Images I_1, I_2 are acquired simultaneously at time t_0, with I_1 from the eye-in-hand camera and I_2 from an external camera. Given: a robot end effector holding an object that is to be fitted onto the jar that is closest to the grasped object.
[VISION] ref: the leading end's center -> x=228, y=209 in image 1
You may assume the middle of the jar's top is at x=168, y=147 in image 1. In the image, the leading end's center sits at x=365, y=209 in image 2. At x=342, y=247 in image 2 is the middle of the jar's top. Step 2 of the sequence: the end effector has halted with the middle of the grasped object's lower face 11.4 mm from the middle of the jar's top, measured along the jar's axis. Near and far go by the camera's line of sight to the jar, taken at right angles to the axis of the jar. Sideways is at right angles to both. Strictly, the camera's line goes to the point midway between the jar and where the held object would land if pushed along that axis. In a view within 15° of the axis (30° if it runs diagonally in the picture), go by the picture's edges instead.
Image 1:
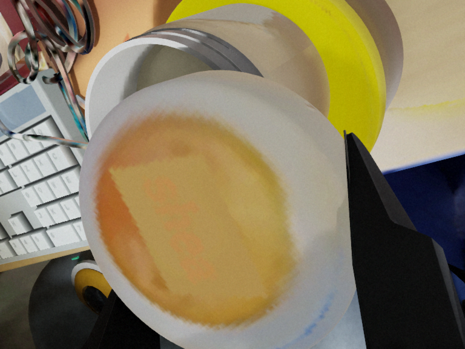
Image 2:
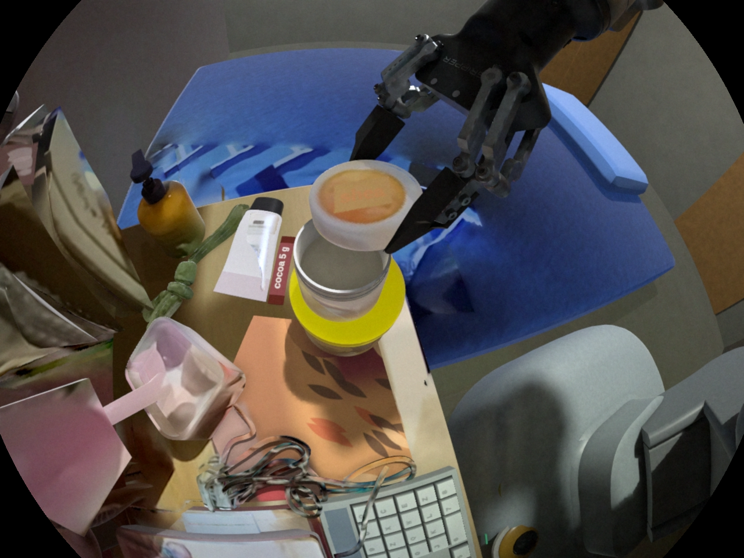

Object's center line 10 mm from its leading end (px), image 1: x=211, y=226
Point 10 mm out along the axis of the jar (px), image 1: x=147, y=162
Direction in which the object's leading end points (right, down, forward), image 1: [0.39, -0.33, 0.86]
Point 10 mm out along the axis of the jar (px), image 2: x=343, y=238
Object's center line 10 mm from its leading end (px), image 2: x=365, y=197
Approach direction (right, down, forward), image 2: [-0.12, 0.44, 0.89]
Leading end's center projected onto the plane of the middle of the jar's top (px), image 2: x=364, y=220
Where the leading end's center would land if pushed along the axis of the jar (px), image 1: x=248, y=188
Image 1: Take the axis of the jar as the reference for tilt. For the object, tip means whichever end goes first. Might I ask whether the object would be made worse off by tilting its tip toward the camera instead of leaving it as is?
No
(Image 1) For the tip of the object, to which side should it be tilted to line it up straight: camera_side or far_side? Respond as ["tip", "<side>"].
["tip", "camera_side"]
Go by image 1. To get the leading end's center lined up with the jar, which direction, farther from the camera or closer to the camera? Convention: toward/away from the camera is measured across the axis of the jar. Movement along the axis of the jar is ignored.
Farther
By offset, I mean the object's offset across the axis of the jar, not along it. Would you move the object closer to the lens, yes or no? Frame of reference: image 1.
No
